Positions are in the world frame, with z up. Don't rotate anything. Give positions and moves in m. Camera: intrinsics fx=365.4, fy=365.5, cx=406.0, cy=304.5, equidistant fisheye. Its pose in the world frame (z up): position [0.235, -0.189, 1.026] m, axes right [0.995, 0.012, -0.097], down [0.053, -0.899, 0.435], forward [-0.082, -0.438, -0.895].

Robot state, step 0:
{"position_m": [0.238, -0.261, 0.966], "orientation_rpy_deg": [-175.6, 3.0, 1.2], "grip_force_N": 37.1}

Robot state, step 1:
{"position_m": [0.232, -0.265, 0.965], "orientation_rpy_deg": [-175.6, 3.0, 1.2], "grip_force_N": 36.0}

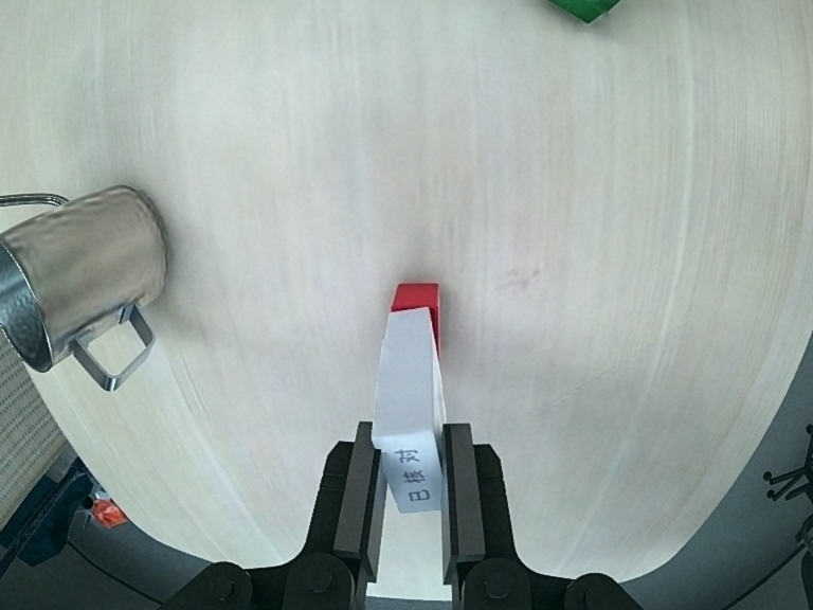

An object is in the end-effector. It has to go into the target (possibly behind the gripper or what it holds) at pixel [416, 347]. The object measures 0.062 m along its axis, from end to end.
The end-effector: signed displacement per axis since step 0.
[-0.006, -0.004, -0.001]

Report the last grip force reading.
36.0 N

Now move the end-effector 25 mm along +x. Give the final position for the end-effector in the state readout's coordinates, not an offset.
[0.257, -0.265, 0.965]

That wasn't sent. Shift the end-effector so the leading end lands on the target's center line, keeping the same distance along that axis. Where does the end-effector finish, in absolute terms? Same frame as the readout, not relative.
[0.232, -0.265, 0.965]
